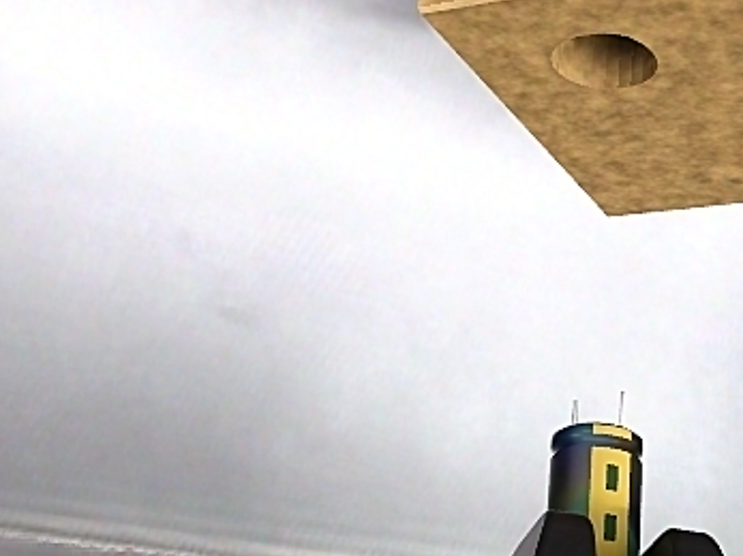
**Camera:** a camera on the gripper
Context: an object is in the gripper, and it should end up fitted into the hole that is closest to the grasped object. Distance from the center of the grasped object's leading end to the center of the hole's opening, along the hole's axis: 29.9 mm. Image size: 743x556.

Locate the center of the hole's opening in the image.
(604, 61)
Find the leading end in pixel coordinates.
(599, 395)
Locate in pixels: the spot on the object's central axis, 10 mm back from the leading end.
(594, 498)
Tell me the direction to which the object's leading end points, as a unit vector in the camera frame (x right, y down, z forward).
[0.06, -0.90, 0.43]
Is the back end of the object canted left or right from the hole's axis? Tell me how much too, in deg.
right, 2°
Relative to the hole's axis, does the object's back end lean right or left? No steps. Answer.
right
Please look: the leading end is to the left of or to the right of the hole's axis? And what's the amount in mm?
right, 2 mm
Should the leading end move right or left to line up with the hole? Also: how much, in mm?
left, 2 mm
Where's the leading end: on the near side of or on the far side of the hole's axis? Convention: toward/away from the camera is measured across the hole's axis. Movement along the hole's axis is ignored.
far side
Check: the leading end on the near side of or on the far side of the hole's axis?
far side
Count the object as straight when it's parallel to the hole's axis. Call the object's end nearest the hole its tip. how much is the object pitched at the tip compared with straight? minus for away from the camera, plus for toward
-6°
